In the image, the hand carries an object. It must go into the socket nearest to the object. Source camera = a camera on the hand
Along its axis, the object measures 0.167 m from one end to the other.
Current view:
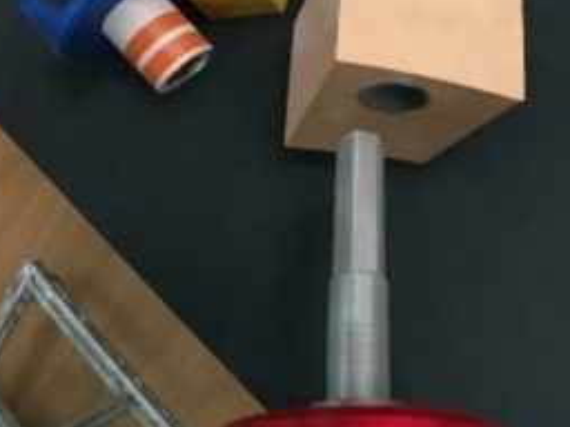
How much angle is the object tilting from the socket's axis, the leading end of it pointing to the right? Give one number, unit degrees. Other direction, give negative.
-2

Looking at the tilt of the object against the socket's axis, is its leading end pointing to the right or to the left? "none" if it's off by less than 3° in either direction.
none

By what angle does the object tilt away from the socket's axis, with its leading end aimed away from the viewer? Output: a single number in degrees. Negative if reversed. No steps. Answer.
+17

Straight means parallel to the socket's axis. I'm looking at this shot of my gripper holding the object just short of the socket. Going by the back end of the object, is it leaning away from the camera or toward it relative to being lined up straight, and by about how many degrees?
Toward the camera, 17°

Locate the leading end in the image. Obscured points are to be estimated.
x=360, y=141

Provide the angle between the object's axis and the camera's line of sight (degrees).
51

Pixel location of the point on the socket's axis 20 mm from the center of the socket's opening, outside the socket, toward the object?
x=391, y=173

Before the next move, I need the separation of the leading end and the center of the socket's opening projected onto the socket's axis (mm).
11.9

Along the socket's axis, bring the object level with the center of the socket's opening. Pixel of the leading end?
x=362, y=98

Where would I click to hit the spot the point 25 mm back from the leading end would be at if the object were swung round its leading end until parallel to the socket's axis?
x=356, y=242
